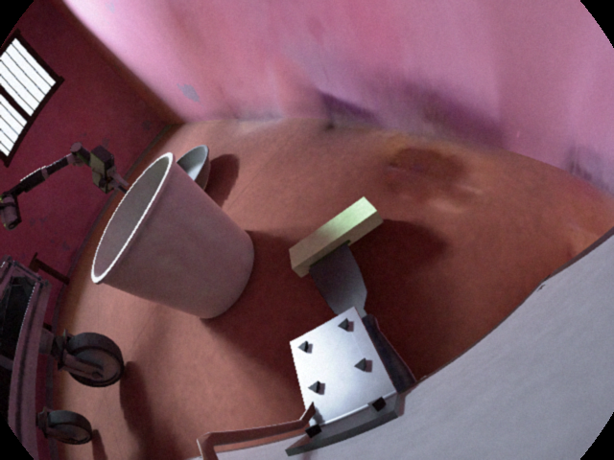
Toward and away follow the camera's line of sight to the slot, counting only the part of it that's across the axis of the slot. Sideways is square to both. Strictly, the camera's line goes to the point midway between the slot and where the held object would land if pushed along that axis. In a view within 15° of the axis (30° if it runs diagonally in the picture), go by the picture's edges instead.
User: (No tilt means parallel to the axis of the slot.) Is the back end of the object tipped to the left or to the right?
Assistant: right

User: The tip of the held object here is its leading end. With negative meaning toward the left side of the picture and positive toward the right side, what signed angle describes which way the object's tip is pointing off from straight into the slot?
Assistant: -4°

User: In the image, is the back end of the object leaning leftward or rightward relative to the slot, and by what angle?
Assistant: Rightward, 4°

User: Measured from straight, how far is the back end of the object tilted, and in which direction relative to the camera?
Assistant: 4°, away from the camera

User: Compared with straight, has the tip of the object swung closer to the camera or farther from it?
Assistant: closer

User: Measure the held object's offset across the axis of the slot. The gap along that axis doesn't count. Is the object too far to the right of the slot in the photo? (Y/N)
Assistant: N
